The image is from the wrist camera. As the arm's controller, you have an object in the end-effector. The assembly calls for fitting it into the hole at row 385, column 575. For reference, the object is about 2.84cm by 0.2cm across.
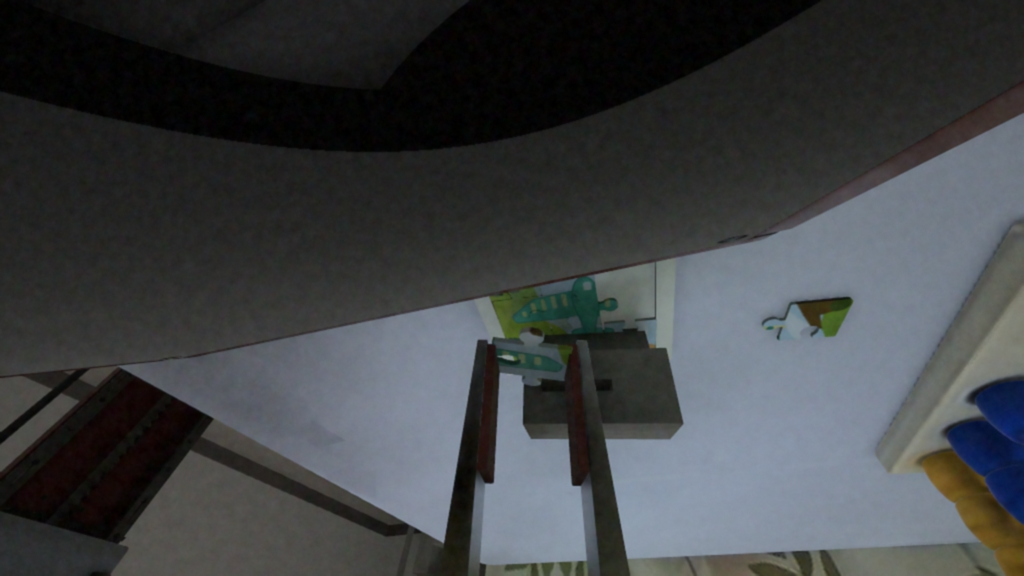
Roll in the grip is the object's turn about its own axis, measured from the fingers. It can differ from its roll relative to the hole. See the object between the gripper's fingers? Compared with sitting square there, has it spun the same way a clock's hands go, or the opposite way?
It has spun the same way as a clock's hands, by 7°.
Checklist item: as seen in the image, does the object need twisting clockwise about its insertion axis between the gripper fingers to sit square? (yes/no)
No
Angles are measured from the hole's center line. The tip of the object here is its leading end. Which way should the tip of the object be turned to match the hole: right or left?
Right
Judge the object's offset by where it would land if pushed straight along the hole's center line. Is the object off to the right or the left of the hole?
It's off to the left.
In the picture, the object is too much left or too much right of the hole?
Too much left
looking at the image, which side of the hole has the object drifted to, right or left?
left
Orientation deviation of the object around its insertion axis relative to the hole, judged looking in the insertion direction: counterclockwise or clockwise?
clockwise
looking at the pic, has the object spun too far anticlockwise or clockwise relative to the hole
clockwise
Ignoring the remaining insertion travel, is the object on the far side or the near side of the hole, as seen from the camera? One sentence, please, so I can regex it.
It is on the far side.
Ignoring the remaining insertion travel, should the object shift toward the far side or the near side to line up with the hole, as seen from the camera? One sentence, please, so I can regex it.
It should shift toward the near side.
